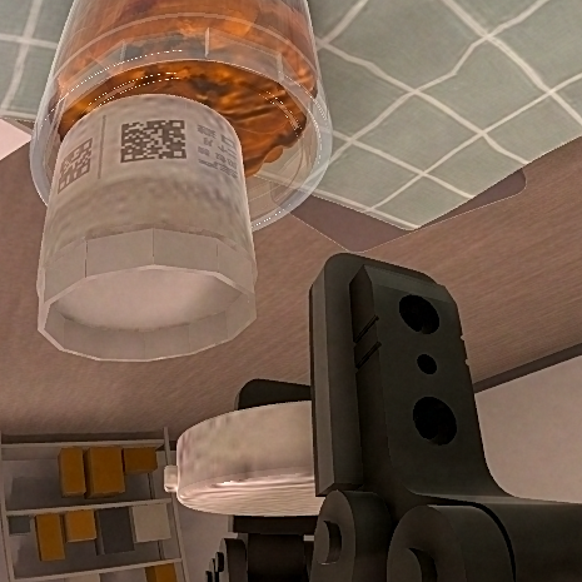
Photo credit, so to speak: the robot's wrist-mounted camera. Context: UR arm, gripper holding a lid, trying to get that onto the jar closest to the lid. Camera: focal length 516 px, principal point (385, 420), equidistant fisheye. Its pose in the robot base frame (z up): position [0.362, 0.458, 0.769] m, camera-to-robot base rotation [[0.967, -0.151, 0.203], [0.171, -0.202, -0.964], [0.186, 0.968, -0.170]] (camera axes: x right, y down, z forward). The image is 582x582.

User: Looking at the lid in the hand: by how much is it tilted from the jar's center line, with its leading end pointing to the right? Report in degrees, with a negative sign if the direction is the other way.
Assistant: 7
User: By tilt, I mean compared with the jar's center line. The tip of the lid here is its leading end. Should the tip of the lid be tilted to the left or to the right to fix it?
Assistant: The tip should be tilted to the left.
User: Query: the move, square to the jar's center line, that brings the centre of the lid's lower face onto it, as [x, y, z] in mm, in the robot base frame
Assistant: [-32.2, -1.8, 0.0]
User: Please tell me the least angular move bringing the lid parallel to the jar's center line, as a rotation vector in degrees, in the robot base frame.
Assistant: [5, 7, 0]
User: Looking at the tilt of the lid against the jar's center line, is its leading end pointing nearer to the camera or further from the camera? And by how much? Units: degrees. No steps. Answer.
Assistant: 4° further
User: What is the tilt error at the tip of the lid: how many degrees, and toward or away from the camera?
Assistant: 4° away from the camera
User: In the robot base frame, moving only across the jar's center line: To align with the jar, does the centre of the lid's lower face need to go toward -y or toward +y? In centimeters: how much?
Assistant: 0.2 cm -y
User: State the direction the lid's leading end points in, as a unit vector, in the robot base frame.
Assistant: [0.11, -0.09, -0.99]
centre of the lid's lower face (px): (318, 444)
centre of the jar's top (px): (148, 322)
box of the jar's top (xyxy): [38, 266, 256, 361]
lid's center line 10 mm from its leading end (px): (321, 495)
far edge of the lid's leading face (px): (303, 471)
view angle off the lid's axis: 76°
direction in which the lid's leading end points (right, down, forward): [-0.09, -0.96, 0.28]
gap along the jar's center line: 3.2 cm
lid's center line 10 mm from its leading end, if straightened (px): (327, 495)
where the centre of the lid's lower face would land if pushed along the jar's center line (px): (294, 296)
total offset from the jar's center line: 3.2 cm
